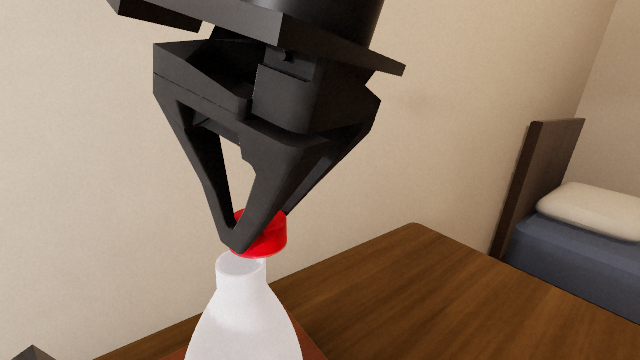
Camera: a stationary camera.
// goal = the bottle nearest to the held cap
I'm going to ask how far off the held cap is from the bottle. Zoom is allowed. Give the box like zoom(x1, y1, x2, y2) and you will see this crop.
zoom(190, 200, 310, 320)
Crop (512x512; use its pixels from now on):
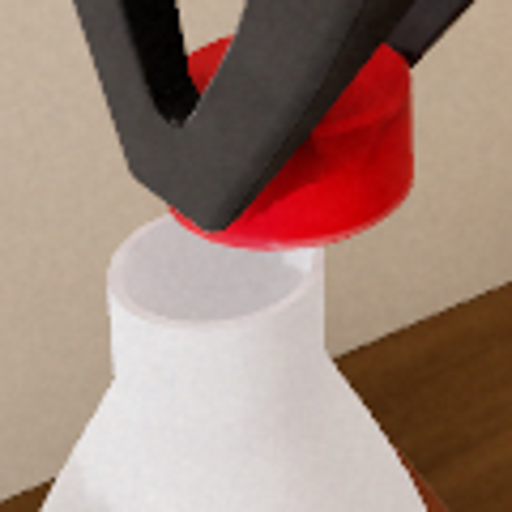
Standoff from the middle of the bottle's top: 3 mm
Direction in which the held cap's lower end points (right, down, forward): [-0.04, 0.95, 0.32]
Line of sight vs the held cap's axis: 59°
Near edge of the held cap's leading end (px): (297, 251)
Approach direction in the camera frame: [-0.06, 0.94, 0.33]
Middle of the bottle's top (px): (218, 259)

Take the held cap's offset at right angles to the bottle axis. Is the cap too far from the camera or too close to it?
Too far from the camera, by 11 mm.

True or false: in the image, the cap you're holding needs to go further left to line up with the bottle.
True

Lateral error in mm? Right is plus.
9 mm
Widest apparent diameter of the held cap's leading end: 249 px
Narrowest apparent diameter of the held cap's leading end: 130 px
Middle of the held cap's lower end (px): (292, 180)
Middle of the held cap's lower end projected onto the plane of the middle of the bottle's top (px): (292, 199)
